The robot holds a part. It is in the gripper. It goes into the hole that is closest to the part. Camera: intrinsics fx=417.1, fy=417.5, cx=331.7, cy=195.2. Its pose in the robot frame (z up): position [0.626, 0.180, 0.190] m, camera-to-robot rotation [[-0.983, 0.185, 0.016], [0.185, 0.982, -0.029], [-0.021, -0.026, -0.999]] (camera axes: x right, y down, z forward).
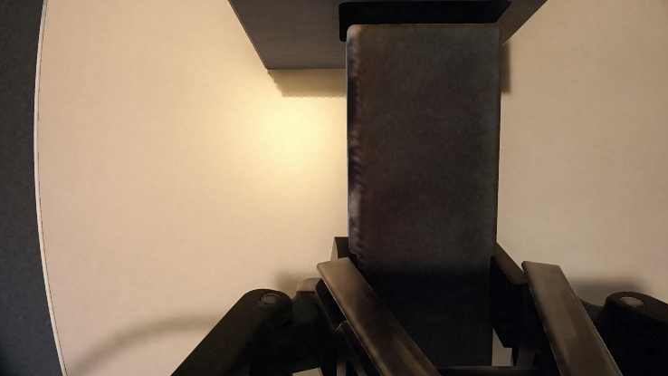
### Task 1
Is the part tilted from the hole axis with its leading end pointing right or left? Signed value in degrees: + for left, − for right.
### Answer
-1
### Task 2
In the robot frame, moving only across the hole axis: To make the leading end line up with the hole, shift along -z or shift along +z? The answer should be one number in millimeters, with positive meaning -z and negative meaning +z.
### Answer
-1.9
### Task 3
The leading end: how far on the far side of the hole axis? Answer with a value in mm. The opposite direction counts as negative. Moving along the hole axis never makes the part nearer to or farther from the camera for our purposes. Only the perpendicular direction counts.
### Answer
2.0
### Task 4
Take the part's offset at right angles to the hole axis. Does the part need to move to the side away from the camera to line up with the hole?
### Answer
No
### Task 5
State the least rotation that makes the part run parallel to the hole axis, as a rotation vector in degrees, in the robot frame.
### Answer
[8, -2, 0]
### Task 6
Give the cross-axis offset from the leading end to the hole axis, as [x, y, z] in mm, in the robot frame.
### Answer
[0.6, -0.1, 1.9]
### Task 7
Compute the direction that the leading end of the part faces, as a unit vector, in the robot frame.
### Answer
[-0.17, -0.97, 0.15]
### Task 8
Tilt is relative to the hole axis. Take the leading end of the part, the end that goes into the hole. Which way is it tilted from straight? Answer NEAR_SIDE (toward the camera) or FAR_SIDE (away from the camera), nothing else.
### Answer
NEAR_SIDE
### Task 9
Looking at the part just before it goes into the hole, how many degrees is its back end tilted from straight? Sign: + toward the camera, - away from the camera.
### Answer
-8°
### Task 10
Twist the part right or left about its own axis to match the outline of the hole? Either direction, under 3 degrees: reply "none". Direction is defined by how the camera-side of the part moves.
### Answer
none
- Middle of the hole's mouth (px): [417, 23]
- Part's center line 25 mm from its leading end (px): [417, 105]
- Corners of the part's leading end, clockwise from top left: [347, 22], [504, 19], [476, 41], [346, 43]
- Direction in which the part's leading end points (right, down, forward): [-0.01, -0.99, -0.12]
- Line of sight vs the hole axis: 67 degrees
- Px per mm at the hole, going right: 3.0
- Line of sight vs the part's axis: 76 degrees
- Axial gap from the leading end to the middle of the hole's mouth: 2.5 mm
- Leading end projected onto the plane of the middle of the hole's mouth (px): [417, 25]
